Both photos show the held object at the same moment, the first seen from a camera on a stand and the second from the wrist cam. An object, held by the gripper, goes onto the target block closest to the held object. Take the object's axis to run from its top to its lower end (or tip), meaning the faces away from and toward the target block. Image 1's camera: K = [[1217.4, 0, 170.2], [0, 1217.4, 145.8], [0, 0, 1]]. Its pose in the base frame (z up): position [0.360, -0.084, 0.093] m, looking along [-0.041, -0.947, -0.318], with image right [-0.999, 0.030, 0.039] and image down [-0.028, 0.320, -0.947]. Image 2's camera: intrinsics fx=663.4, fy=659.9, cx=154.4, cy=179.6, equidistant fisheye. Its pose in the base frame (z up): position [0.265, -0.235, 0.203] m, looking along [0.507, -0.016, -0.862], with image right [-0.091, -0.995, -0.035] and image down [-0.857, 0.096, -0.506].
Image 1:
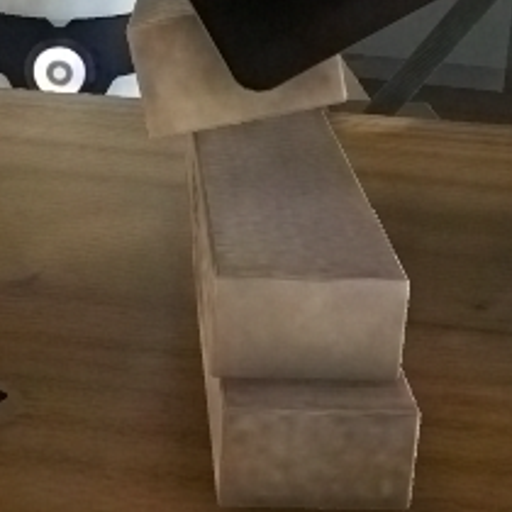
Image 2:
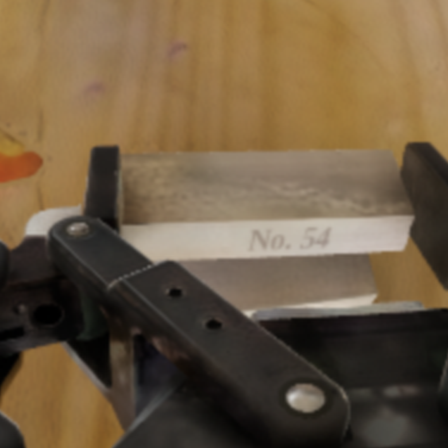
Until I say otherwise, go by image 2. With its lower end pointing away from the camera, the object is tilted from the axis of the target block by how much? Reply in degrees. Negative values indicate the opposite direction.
-15

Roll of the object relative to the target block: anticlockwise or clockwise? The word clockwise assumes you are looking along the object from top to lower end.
Clockwise

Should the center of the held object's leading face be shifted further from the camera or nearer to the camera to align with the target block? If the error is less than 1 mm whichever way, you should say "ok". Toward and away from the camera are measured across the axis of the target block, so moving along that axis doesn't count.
Nearer
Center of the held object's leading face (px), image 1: (238, 62)
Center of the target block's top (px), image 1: (279, 175)
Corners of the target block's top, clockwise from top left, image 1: (186, 102), (324, 106), (415, 282), (212, 277)
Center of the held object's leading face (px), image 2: (259, 221)
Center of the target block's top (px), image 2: (243, 271)
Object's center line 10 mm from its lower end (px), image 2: (264, 195)
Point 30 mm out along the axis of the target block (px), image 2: (254, 224)
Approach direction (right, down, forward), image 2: [0.04, 0.51, 0.86]
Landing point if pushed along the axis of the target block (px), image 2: (253, 247)
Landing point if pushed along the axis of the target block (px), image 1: (232, 165)
